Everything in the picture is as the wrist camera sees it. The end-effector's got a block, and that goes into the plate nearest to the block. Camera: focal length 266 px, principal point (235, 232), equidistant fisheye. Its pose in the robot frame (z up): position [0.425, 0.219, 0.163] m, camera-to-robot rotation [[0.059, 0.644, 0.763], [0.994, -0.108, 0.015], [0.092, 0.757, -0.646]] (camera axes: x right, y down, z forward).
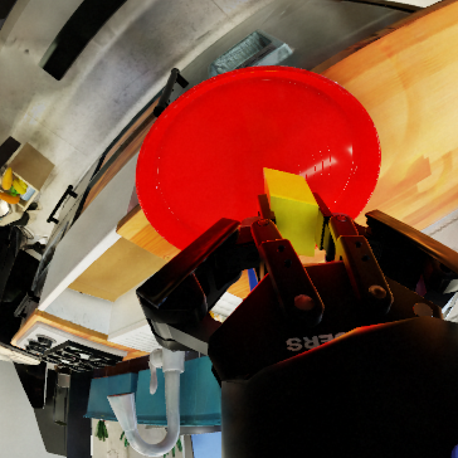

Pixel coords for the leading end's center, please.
(284, 196)

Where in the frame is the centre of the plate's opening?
(265, 194)

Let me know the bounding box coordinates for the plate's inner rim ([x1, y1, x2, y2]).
[139, 71, 378, 264]

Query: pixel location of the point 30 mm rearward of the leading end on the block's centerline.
(292, 220)

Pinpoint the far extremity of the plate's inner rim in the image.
(286, 259)

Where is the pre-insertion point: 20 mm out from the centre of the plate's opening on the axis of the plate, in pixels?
(270, 214)

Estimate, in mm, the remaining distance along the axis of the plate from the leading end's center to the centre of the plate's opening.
7 mm

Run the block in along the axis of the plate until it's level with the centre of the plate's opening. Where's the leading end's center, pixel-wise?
(282, 190)

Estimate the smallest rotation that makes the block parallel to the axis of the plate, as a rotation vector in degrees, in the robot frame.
[-4, 13, 0]

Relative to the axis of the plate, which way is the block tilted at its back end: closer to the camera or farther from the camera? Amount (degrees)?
closer, 14.1°

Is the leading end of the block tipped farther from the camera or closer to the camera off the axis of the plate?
farther

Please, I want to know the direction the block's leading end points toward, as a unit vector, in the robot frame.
[0.23, 0.08, -0.97]

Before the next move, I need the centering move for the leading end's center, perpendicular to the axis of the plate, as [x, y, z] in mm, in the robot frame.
[2.2, -12.3, 0.0]

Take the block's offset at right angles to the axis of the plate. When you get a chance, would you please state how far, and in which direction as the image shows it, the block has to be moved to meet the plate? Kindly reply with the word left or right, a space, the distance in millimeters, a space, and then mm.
left 12 mm

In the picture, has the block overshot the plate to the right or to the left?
It has overshot to the right.
